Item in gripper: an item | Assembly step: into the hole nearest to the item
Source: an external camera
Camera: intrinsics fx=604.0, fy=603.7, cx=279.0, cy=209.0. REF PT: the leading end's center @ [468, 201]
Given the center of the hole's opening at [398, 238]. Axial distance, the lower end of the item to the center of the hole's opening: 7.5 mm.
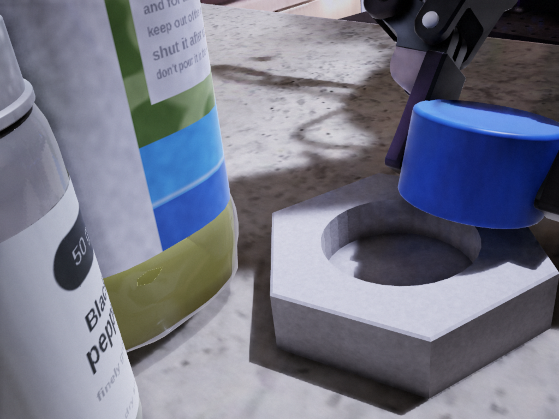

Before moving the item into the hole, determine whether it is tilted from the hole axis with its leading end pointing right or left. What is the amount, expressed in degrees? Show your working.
Leading end at [468, 201]
20 mm back along its center line: [483, 136]
If it were straight, that would be at [472, 139]
The difference has a component of 11.8 px right
At about 3.73 px/mm, that's 11.8 / 3.73 = 3.2 mm
Its tail end leans asin(3.2 / 20) = 9° that way, so its leading end points left
Answer: 9° left
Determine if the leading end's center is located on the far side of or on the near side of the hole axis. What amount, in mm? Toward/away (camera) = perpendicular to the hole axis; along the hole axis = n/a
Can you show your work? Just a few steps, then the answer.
Leading end at [468, 201], hole at [398, 238]
Gap along the axis ≈ 7.5 mm
Pushed straight in, it lands at [466, 223]
Its miss has a component of 17.2 px to the far side
Scale that way ≈ 1.78 px/mm
Offset = 17.2 / 1.78 = 9.7 mm
Answer: 9.7 mm to the far side
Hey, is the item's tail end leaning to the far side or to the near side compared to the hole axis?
Far side
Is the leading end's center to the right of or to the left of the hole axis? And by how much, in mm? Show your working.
Leading end at [468, 201], hole at [398, 238]
Gap along the axis ≈ 7.5 mm
Pushed straight in, it lands at [466, 223]
Its miss has a component of 67.4 px right
Scale that way ≈ 3.45 px/mm
Offset = 67.4 / 3.45 = 19.5 mm
Answer: 19.5 mm right
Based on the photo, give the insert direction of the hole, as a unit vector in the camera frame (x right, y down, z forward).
[0.10, 0.86, 0.50]
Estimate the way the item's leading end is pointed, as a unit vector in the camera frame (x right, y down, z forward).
[-0.10, 0.92, 0.37]
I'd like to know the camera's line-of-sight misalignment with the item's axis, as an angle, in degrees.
72
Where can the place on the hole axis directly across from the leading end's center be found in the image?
[398, 216]
